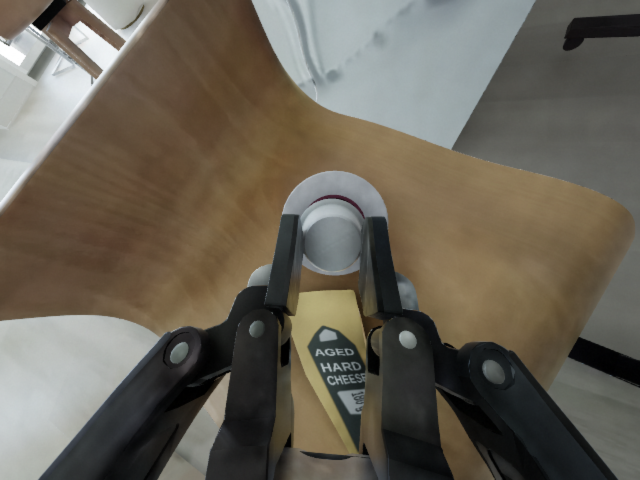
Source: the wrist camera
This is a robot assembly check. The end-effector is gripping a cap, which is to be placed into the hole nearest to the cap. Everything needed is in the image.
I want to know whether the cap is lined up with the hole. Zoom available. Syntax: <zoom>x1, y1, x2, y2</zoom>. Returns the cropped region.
<zoom>280, 170, 410, 300</zoom>
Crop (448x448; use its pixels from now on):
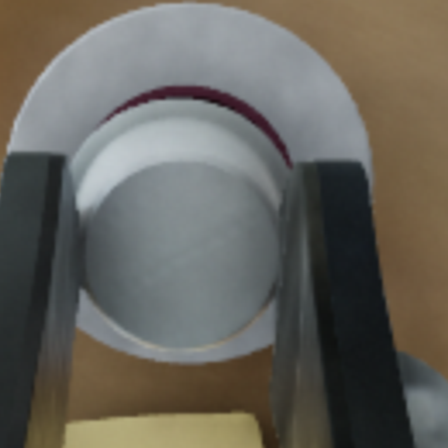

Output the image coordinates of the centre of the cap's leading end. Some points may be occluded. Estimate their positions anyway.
(177, 221)

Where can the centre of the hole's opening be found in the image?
(183, 198)

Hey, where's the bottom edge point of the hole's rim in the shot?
(181, 293)

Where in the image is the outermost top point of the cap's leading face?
(179, 98)

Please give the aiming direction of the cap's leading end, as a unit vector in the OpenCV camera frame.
[0.03, -0.24, 0.97]

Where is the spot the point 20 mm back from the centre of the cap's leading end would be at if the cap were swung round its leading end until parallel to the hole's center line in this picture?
(171, 260)

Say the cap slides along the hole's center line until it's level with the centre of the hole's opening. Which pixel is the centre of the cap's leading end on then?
(182, 190)

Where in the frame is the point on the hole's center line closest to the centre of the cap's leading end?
(179, 231)

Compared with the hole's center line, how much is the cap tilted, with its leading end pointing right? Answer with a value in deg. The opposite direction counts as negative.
-4

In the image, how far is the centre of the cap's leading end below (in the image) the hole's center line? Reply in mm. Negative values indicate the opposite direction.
-2

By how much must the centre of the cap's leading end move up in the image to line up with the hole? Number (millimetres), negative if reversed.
-2

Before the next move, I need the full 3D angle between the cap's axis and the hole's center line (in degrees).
5°
